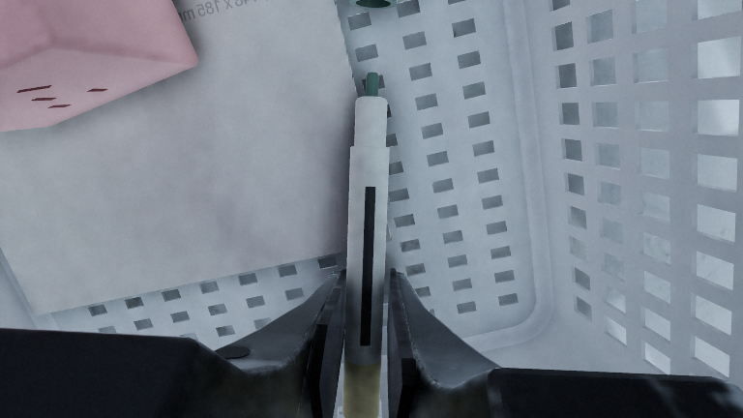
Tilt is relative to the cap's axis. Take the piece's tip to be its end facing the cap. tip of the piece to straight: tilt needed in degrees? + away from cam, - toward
-8°
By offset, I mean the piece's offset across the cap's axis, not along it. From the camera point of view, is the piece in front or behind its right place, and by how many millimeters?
Behind, 3 mm
